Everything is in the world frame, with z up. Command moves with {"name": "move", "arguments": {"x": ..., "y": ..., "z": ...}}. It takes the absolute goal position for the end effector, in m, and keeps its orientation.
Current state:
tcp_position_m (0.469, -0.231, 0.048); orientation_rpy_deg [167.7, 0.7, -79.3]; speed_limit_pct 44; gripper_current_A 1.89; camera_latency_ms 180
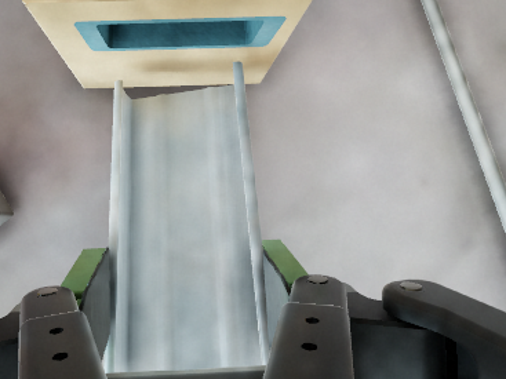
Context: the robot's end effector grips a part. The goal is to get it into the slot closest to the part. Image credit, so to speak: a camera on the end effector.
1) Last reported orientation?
[167.7, 0.7, -79.3]
